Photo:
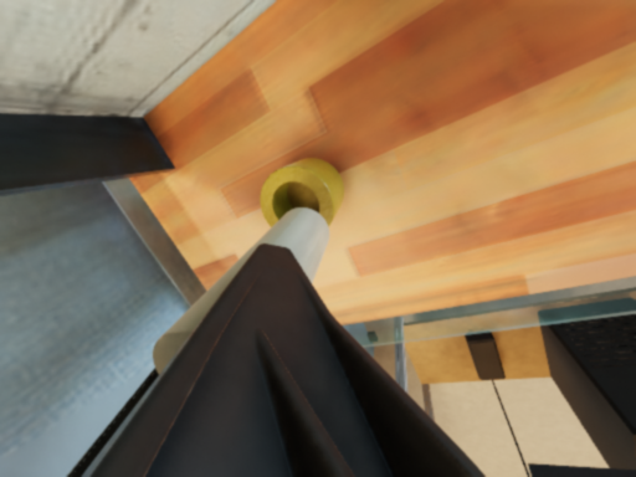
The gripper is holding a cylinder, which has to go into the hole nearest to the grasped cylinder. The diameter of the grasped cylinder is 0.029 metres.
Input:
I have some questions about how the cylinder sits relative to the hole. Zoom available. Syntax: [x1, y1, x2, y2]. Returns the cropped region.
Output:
[240, 140, 390, 290]
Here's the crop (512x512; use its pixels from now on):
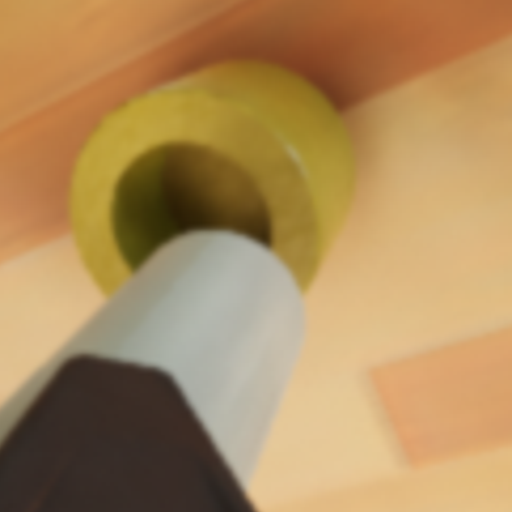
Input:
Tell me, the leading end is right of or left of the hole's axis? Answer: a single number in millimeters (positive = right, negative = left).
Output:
13.2
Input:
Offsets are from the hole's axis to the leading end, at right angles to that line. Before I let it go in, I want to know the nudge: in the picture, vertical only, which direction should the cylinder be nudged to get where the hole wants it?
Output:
Up
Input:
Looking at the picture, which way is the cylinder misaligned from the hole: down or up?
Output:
Down
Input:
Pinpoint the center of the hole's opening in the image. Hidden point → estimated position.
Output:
[189, 227]
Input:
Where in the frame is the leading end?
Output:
[219, 315]
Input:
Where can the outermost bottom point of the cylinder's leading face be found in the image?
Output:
[221, 394]
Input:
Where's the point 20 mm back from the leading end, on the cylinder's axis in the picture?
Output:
[184, 370]
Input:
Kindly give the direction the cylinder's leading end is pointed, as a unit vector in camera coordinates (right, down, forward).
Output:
[0.20, -0.41, 0.89]
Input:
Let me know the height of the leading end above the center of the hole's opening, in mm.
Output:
23.4 mm
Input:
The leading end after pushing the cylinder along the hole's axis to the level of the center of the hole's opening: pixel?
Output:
[257, 266]
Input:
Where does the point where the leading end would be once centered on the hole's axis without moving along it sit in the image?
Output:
[141, 270]
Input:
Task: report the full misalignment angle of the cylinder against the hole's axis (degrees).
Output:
3°
